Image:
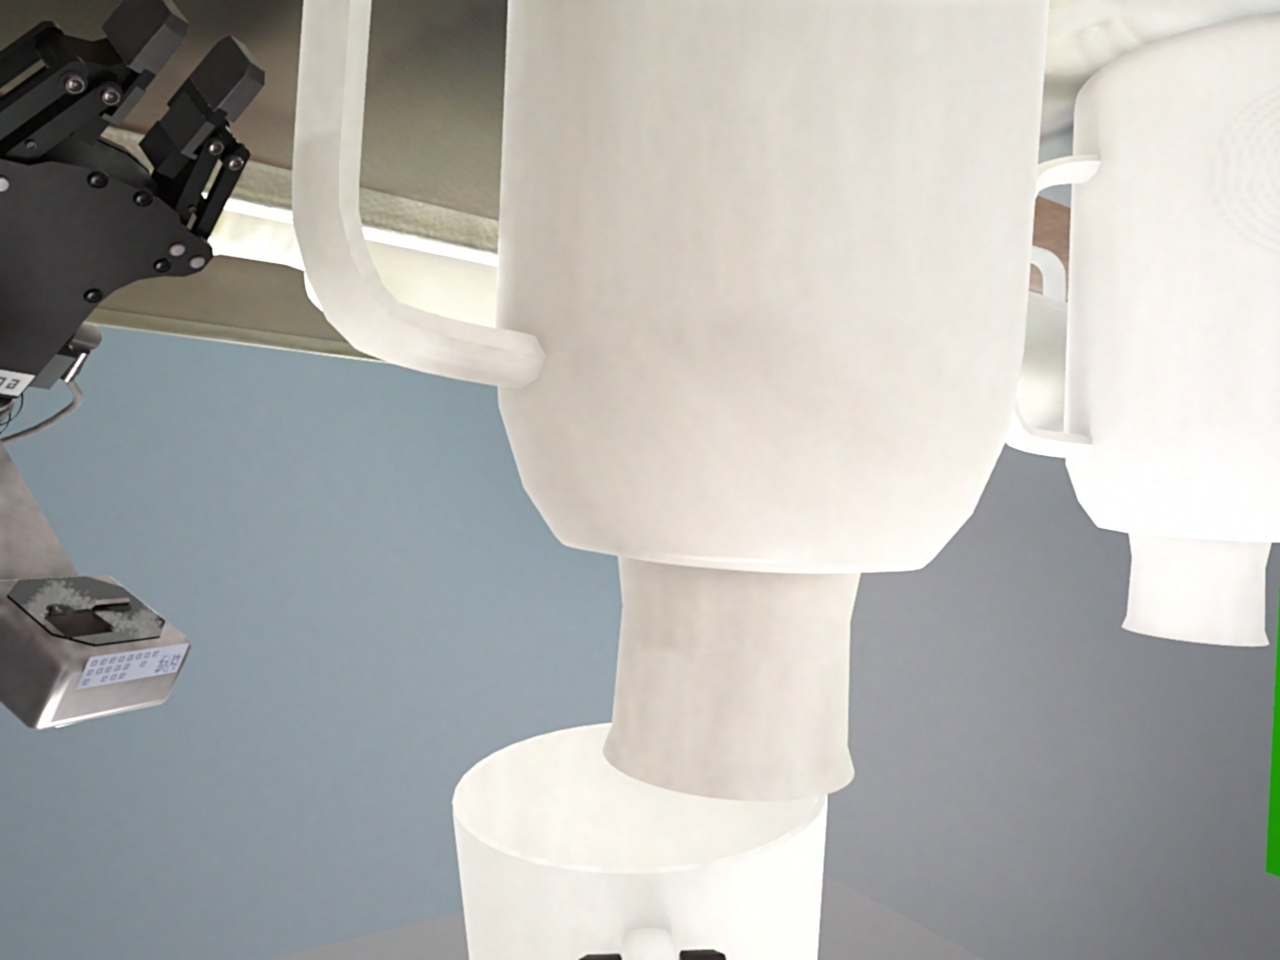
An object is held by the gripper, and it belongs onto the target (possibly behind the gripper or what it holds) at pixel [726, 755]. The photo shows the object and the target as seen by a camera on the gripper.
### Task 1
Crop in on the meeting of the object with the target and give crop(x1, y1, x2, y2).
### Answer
crop(140, 200, 900, 960)
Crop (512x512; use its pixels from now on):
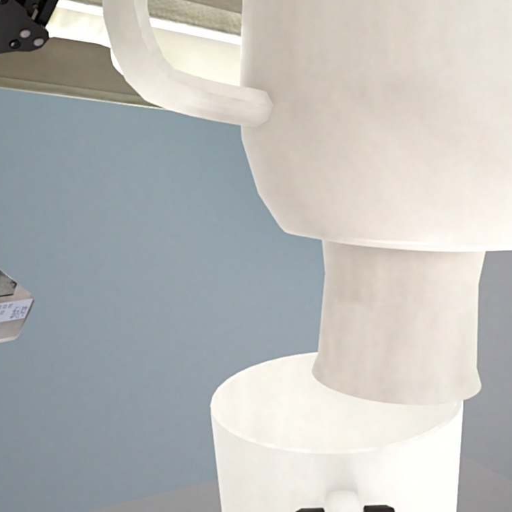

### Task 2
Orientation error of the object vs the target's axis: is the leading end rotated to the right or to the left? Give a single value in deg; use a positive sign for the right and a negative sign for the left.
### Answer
-4.3

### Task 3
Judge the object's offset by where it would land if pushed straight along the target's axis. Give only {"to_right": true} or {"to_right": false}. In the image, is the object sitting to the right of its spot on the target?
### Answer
{"to_right": false}

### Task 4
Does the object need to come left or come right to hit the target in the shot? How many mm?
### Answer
Right, 21.1 mm

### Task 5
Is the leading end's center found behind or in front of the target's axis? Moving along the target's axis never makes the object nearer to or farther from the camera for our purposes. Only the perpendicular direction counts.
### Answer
In front

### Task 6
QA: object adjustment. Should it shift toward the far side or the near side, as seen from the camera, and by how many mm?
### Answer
Far side, 2.1 mm

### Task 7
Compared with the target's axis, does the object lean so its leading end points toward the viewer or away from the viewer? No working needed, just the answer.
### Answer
Toward
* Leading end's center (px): (336, 391)
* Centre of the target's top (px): (394, 374)
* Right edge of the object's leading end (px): (461, 392)
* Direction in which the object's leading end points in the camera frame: [-0.02, -1.00, -0.05]
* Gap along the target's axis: 7.4 mm
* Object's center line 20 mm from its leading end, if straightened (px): (333, 446)
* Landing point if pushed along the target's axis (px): (337, 371)
